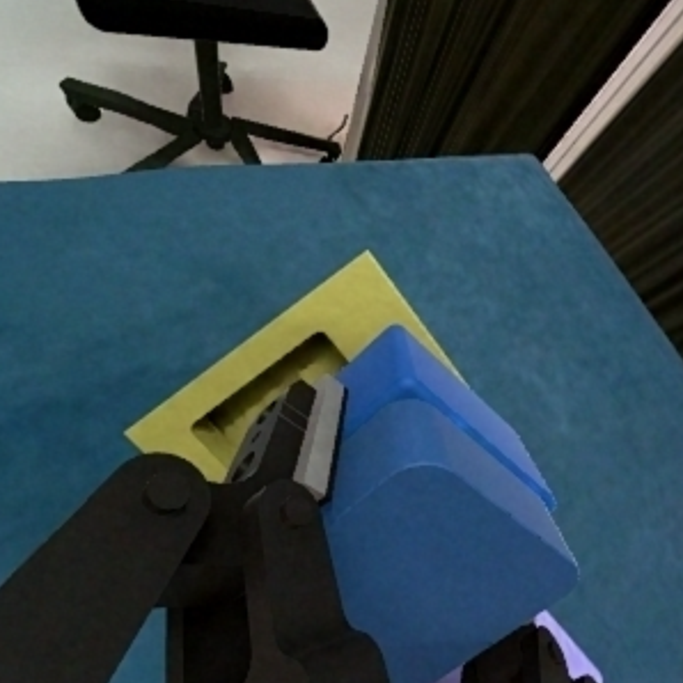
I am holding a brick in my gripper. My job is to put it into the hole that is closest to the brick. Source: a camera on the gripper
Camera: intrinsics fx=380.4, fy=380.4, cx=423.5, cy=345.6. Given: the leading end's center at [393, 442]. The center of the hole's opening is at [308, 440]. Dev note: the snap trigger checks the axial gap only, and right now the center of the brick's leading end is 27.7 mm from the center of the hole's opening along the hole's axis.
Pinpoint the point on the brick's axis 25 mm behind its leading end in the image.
[401, 501]
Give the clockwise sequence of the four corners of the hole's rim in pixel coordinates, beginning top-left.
[186, 427], [321, 327], [421, 452], [297, 542]
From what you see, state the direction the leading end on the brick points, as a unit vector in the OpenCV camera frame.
[-0.16, -0.43, 0.89]
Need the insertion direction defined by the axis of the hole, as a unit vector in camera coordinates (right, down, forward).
[-0.10, -0.18, 0.98]
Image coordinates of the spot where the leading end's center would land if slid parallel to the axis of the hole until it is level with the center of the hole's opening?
[392, 413]
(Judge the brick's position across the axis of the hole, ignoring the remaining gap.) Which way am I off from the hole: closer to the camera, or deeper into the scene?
Closer to the camera.
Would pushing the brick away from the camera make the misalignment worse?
No
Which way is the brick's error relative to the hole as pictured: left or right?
Right
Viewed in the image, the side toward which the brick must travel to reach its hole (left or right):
Left
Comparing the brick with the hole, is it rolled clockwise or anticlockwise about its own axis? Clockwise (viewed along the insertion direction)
anticlockwise
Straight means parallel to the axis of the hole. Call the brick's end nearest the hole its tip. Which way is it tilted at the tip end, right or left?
left
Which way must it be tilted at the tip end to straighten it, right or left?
right
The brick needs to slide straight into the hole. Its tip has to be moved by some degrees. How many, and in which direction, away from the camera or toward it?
13.6 degrees, away from the camera.
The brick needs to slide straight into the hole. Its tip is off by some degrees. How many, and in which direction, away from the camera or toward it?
13.6 degrees, toward the camera.
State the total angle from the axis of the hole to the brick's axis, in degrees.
15.3°
